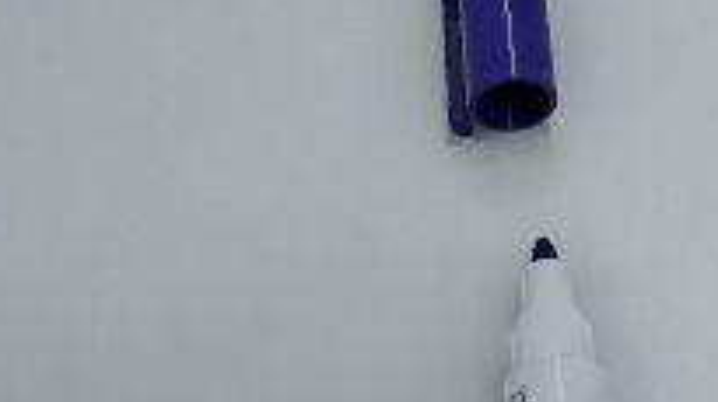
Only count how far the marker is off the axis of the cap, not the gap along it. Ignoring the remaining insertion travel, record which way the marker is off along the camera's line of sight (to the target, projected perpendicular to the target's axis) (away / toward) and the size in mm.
Toward, 3.3 mm
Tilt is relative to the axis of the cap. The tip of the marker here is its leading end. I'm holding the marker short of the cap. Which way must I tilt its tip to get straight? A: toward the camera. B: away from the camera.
A
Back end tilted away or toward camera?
toward
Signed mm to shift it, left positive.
2.7 mm
